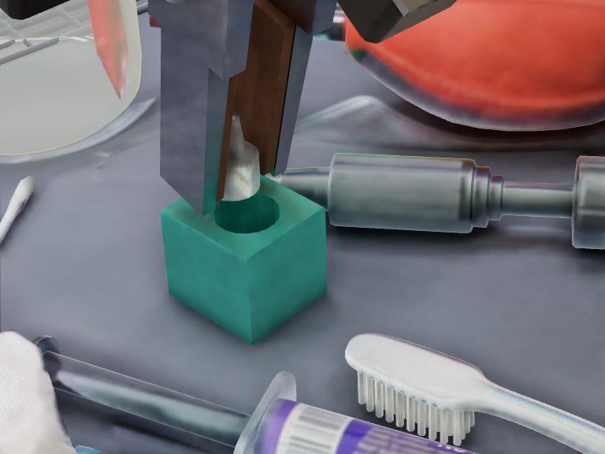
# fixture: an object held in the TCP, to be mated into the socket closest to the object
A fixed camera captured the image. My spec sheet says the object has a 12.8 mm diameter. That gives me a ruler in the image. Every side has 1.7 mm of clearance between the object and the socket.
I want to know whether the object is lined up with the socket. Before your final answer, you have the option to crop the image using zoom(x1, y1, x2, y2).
zoom(170, 130, 320, 280)
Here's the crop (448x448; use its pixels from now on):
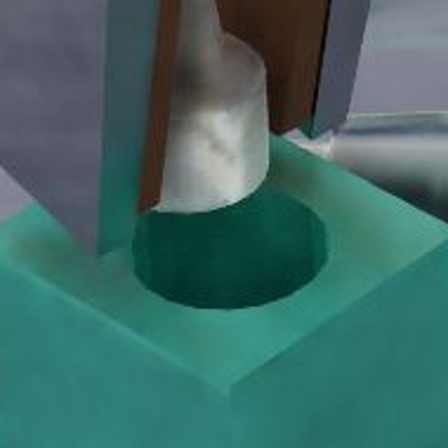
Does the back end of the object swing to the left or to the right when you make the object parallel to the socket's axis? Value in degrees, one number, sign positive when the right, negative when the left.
-1.0
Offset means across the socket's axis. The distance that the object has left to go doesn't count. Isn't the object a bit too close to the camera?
No
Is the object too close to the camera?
No.
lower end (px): (187, 165)
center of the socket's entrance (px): (228, 247)
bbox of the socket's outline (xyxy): [127, 187, 329, 309]
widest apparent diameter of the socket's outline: 202 px
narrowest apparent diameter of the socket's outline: 121 px
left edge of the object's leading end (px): (106, 169)
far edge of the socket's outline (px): (224, 186)
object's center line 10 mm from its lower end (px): (182, 61)
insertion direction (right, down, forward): [0.03, 0.79, 0.61]
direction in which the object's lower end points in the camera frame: [0.01, 0.80, 0.61]
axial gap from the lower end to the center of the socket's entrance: 5.8 mm
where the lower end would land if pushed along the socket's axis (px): (191, 223)
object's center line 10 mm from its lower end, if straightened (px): (180, 61)
